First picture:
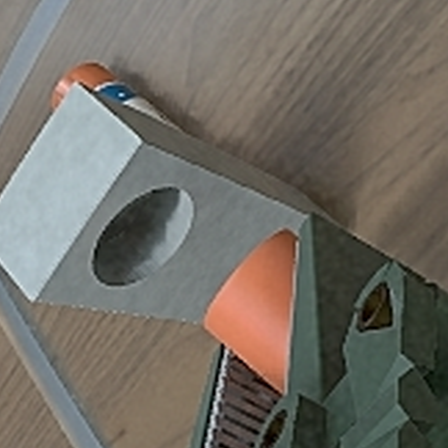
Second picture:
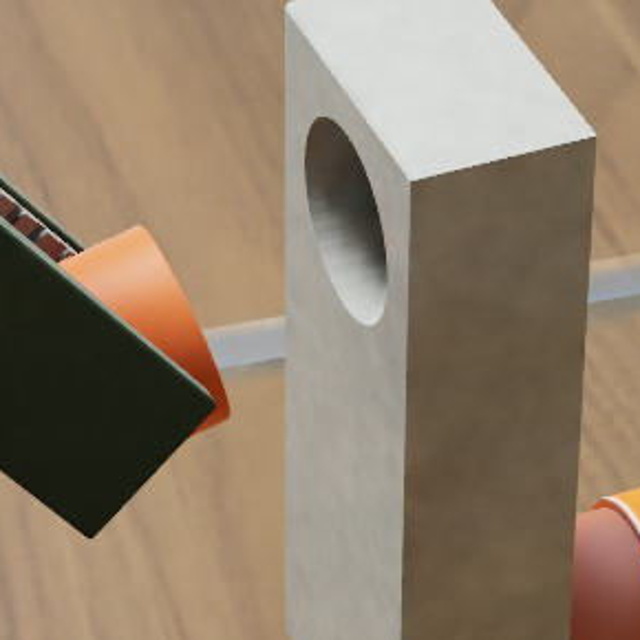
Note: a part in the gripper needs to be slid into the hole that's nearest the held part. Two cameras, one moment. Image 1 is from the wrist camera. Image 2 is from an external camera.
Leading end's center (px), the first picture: (247, 279)
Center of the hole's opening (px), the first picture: (143, 238)
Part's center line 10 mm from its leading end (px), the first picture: (283, 309)
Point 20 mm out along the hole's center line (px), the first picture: (198, 293)
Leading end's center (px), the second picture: (184, 321)
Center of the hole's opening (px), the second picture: (345, 221)
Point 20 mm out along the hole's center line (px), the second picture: (203, 256)
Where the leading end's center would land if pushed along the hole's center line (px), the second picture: (372, 274)
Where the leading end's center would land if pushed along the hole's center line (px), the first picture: (172, 208)

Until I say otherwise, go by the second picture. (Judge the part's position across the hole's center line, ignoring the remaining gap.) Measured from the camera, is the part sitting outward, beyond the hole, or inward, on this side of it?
Inward

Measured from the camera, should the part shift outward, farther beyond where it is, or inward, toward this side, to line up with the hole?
Outward

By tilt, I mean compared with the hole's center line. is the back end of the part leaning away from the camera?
yes

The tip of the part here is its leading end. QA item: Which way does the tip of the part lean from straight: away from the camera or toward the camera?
The tip leans 9° toward the camera.

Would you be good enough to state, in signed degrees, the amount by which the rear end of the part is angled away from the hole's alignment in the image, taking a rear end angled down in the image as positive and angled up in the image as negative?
+11°

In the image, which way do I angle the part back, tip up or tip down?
Tip down
